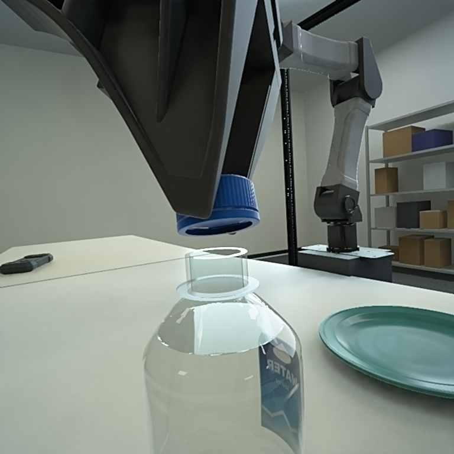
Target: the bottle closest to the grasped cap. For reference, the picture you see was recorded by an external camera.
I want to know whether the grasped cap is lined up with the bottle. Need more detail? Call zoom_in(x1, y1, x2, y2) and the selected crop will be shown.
zoom_in(130, 150, 290, 310)
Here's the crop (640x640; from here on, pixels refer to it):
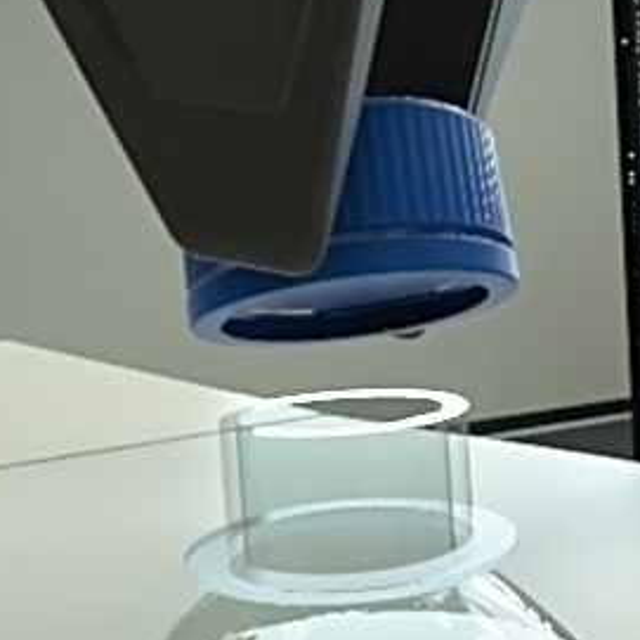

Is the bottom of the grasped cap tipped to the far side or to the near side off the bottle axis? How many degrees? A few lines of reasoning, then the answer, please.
If it were straight, the grasped cap would be seen about 86° from end-on
It's seen about 101° from end-on
Its top leans 101 - 86 = 15° to the far side, so its bottom points to the near side
So: near side, 15 degrees

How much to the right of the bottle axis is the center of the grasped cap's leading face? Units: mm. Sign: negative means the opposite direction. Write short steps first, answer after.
Bottom at (356, 313), bottle at (343, 410)
Gap along the axis ≈ 9.6 mm
Pushed straight on, it lands at (362, 418)
Its miss has a component of 18.9 px right
Scale that way ≈ 10.64 px/mm
Offset = 18.9 / 10.64 = 1.8 mm
So: 1.8

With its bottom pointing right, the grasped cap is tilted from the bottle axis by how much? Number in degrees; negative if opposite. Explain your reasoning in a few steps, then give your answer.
Bottom at (356, 313)
10 mm back along its center line: (341, 208)
If it were straight, that would be at (348, 203)
The difference has a component of 7.2 px left
At about 10.91 px/mm, that's 7.2 / 10.91 = 0.7 mm
Its top leans asin(0.7 / 10) = 4° that way, so its bottom points right
So: 4

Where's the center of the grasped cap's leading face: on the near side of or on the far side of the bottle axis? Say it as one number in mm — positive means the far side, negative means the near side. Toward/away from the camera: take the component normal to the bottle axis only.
-5.4

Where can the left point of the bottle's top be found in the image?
(218, 419)

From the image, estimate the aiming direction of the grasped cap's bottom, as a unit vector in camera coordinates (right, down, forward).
[0.14, 0.97, -0.19]

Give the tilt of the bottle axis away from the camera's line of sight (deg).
81 degrees

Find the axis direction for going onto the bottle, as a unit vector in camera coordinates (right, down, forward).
[0.06, 1.00, 0.07]
